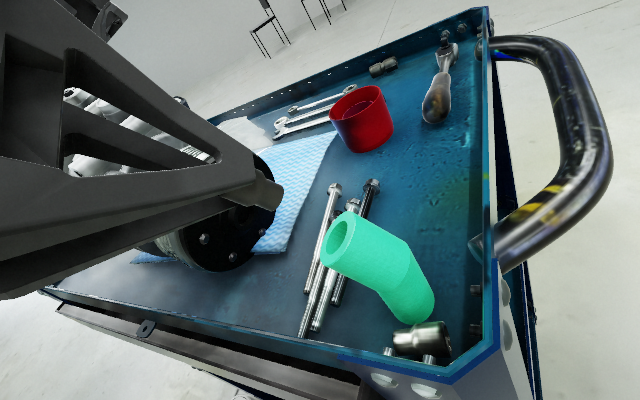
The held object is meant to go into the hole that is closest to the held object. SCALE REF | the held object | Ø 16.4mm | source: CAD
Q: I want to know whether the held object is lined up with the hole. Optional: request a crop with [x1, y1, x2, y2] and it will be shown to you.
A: [220, 140, 370, 290]
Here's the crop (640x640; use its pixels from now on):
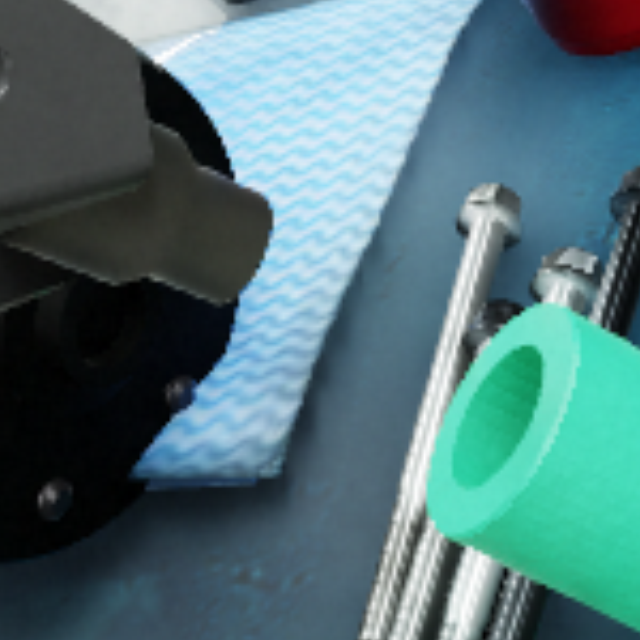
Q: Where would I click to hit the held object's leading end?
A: (244, 250)
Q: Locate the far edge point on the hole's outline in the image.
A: (470, 400)
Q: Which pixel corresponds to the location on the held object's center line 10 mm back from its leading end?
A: (159, 215)
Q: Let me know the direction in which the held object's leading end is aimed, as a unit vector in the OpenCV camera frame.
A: [0.79, 0.36, 0.49]
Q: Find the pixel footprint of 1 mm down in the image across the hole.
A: 8.9
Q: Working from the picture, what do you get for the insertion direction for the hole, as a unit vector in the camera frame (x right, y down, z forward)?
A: [0.83, 0.47, 0.30]
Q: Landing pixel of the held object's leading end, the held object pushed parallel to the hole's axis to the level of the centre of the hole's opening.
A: (507, 391)
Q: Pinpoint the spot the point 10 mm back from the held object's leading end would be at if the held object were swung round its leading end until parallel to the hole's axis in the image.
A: (159, 205)
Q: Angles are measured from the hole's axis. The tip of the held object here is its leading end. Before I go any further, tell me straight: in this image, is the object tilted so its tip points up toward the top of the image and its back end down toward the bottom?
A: Yes
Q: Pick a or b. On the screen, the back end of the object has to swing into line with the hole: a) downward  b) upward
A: b
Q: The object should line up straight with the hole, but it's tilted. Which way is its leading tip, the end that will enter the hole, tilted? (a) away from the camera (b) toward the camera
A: a
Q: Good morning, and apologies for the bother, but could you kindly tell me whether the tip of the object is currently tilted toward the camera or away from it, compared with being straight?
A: Away
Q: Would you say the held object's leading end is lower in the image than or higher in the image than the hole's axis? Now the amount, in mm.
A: higher, 3 mm
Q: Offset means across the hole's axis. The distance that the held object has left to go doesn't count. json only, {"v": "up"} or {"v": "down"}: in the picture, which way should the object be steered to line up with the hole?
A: {"v": "down"}
